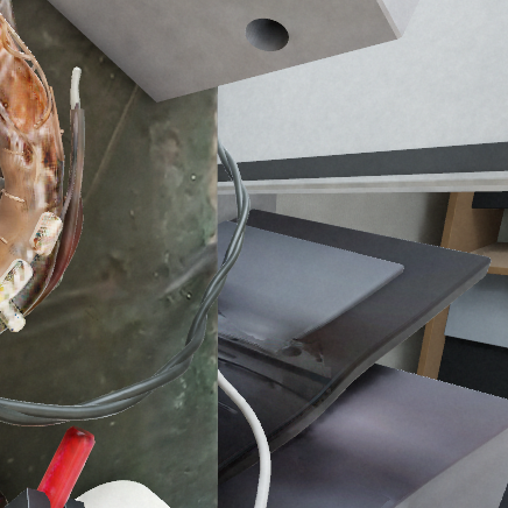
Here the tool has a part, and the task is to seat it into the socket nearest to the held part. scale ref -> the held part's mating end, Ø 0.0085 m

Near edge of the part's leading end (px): [82, 433]
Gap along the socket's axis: 108.8 mm

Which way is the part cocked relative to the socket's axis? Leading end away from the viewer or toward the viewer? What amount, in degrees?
0 degrees

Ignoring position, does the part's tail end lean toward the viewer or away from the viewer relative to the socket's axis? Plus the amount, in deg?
0 degrees
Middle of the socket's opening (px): [266, 35]

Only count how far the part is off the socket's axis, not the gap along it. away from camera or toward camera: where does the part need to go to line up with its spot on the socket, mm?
toward camera, 3.3 mm

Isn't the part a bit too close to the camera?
No
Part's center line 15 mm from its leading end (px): [59, 480]
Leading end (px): [83, 431]
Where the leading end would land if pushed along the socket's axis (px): [260, 43]
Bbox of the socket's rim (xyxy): [244, 18, 288, 51]

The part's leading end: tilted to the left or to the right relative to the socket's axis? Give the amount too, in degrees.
Right, 1 degree
